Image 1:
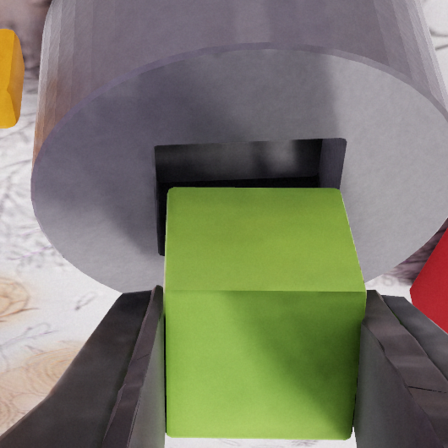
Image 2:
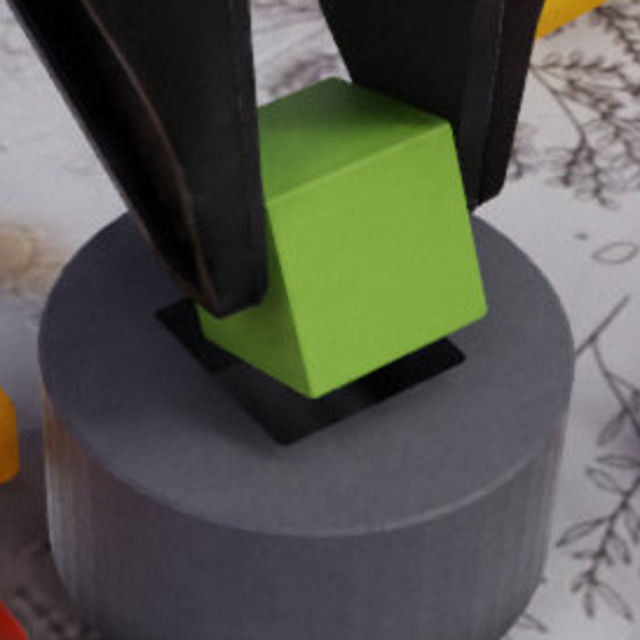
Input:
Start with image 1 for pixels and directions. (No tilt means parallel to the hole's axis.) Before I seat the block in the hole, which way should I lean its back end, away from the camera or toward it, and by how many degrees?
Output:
Away from the camera, by 21 degrees.
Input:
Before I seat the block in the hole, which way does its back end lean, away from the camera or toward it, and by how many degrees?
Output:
Toward the camera, by 21 degrees.
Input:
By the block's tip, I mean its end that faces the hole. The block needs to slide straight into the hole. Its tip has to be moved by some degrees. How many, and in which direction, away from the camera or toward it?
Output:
21 degrees, toward the camera.
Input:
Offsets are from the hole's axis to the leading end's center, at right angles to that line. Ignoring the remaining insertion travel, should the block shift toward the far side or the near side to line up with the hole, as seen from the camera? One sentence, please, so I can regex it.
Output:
It should shift toward the near side.
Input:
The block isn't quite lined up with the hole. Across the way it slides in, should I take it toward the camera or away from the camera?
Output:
toward
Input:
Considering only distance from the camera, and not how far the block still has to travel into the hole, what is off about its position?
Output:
It is too far from the camera
